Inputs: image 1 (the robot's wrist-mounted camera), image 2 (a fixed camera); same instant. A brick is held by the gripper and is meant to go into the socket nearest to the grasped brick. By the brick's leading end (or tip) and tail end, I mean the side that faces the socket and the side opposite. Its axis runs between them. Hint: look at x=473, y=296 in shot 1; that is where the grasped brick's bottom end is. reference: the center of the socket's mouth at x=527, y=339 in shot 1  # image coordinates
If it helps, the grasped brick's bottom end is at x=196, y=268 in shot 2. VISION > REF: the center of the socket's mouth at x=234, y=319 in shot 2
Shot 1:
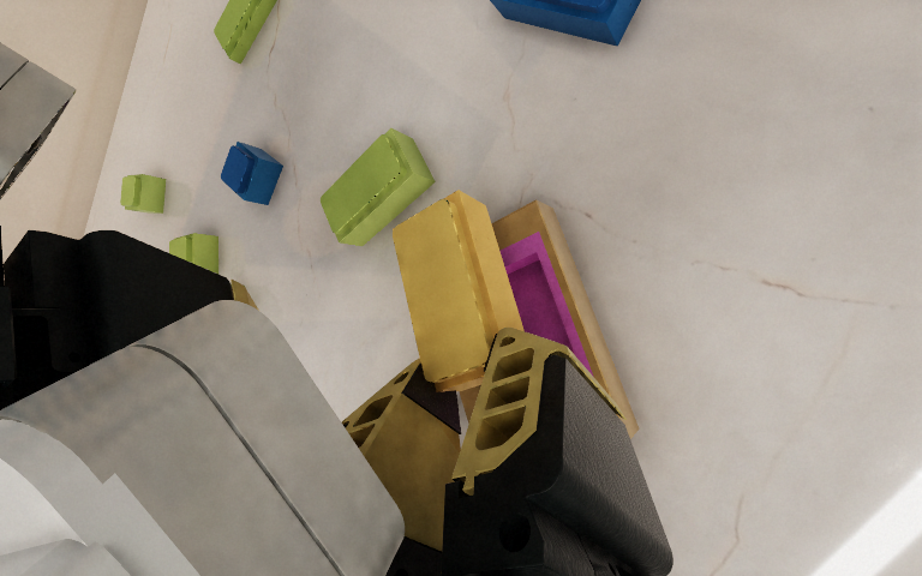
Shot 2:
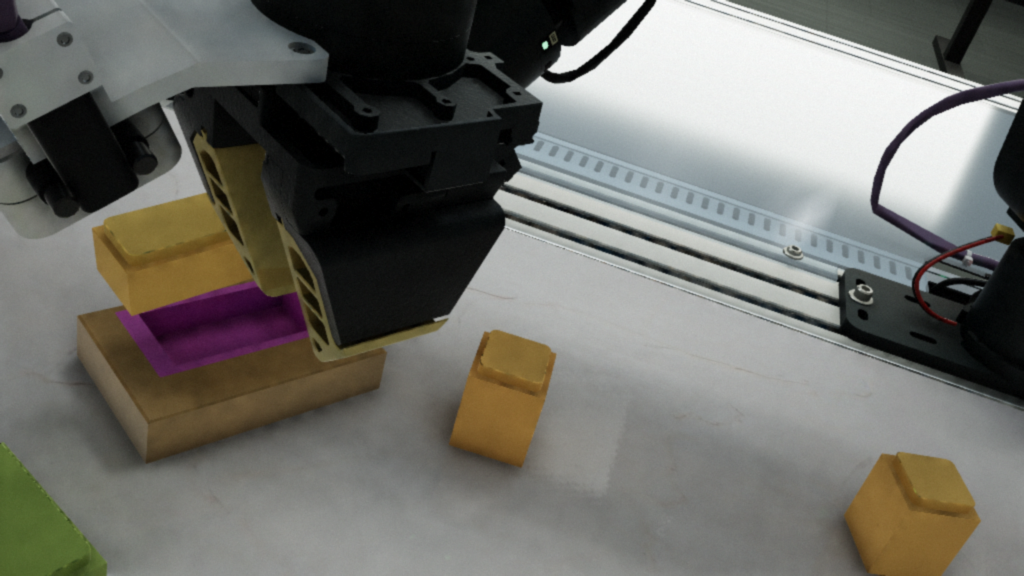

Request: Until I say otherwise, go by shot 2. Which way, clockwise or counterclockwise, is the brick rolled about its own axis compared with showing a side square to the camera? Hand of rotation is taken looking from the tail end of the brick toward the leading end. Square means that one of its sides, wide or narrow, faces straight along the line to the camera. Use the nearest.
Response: counterclockwise

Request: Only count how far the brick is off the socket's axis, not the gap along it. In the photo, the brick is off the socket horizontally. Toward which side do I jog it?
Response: The right side

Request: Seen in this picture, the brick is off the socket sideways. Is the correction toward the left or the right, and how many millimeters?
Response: Toward the right, 17 mm

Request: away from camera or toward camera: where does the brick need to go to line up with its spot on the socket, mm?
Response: away from camera, 10 mm

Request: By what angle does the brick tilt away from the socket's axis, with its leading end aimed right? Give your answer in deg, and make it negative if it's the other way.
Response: +6

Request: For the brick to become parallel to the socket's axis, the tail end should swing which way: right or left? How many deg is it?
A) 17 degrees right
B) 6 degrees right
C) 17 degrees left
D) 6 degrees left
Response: B

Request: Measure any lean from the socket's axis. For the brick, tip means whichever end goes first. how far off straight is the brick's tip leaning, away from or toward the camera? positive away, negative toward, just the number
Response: +2°
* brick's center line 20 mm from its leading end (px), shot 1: x=442, y=289
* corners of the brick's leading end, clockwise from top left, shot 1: x=422, y=240, x=485, y=205, x=535, y=366, x=460, y=391
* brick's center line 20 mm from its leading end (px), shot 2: x=193, y=225
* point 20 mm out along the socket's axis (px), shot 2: x=238, y=281
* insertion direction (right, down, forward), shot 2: [-0.24, 0.80, 0.55]
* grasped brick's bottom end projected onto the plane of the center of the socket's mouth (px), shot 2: x=190, y=332
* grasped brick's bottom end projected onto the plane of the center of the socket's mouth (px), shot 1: x=510, y=298

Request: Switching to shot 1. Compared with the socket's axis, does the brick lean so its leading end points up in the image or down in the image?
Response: down

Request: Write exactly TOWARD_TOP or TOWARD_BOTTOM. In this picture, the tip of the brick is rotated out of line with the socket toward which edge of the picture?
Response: TOWARD_BOTTOM
